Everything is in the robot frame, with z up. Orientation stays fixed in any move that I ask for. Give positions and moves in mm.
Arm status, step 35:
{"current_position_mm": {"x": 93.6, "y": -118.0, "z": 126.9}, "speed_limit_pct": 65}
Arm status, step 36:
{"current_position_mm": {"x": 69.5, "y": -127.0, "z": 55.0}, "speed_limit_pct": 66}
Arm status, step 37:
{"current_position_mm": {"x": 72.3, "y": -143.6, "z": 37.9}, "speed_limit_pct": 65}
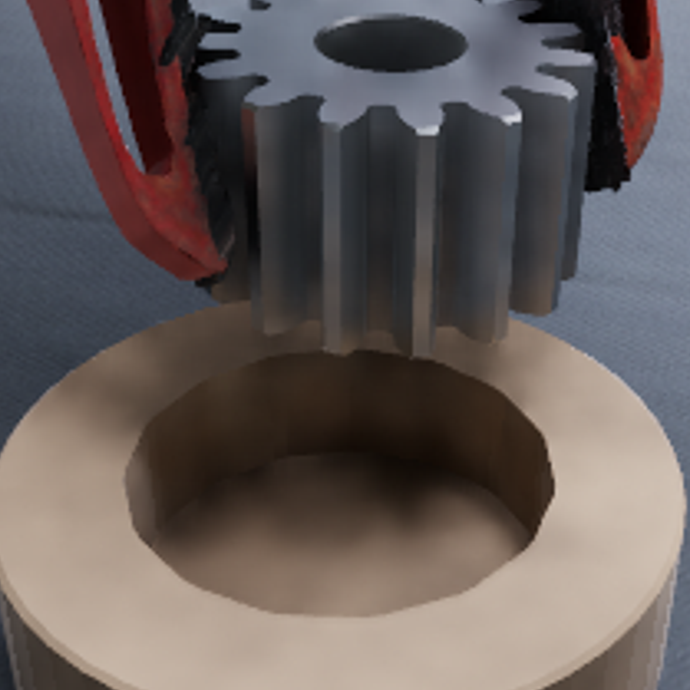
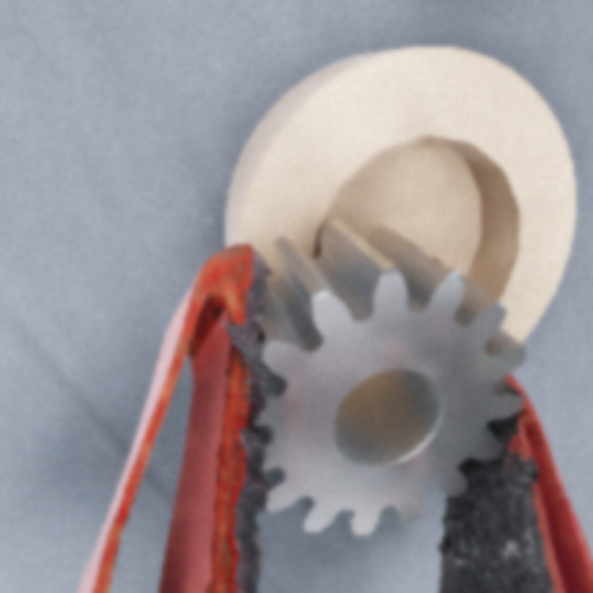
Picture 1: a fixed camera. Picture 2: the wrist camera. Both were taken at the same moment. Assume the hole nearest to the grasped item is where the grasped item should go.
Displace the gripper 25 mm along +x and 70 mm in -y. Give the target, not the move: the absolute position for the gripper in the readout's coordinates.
{"x": 97.3, "y": -213.6, "z": 37.9}

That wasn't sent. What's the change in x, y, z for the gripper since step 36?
{"x": 2.8, "y": -16.6, "z": -17.1}
